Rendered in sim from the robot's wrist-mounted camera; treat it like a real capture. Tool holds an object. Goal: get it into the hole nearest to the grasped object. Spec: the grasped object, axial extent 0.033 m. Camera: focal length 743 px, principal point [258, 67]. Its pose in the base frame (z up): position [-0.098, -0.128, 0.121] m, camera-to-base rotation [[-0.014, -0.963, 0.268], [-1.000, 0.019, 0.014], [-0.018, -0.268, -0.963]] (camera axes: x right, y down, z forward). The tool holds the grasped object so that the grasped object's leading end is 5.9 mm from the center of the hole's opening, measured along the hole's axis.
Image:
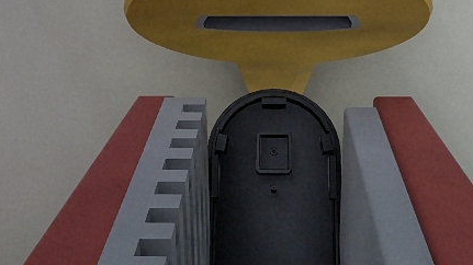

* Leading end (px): [274, 88]
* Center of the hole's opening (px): [277, 23]
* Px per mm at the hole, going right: 9.5
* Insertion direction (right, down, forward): [0.01, -0.96, 0.27]
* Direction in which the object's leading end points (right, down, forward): [0.01, -0.96, 0.29]
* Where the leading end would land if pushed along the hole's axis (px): [274, 37]
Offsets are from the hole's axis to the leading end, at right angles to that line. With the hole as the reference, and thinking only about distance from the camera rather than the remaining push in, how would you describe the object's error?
Further from the camera than the target
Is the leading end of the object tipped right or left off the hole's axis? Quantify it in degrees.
0°
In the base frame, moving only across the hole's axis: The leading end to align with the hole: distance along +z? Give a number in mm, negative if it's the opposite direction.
4.6
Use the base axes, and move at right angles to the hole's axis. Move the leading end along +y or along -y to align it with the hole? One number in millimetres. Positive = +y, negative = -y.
-0.4
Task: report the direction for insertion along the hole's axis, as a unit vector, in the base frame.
[1.00, -0.02, 0.00]
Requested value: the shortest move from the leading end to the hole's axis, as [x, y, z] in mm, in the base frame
[0.0, -0.4, 4.6]
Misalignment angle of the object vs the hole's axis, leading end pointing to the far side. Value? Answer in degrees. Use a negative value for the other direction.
1
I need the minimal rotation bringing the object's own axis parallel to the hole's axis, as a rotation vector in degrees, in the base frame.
[0, -1, 0]
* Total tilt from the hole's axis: 1°
